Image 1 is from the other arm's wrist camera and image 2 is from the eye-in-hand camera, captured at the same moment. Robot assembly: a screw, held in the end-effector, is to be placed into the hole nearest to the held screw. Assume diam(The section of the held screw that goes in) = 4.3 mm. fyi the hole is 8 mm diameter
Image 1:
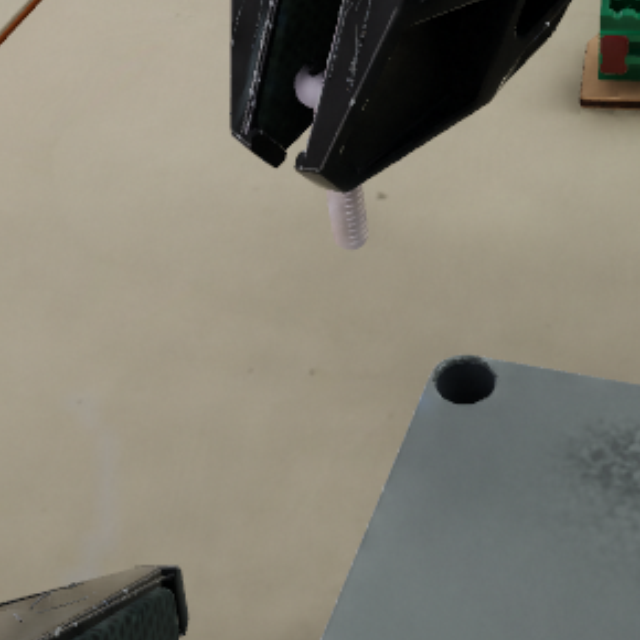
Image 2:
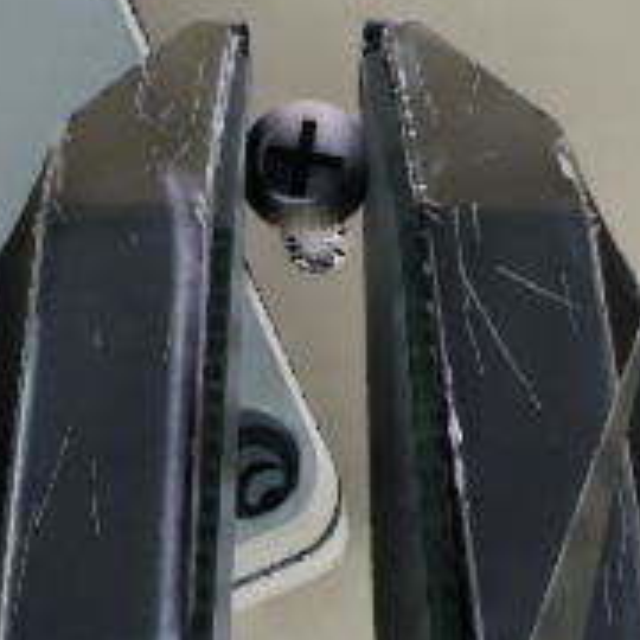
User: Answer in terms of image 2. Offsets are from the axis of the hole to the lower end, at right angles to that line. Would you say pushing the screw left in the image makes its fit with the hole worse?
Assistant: No

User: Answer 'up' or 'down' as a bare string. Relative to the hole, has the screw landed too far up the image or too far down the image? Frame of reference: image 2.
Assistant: up

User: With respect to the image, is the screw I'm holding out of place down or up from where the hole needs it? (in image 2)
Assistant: up

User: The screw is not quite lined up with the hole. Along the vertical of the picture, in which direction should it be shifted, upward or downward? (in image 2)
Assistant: Downward
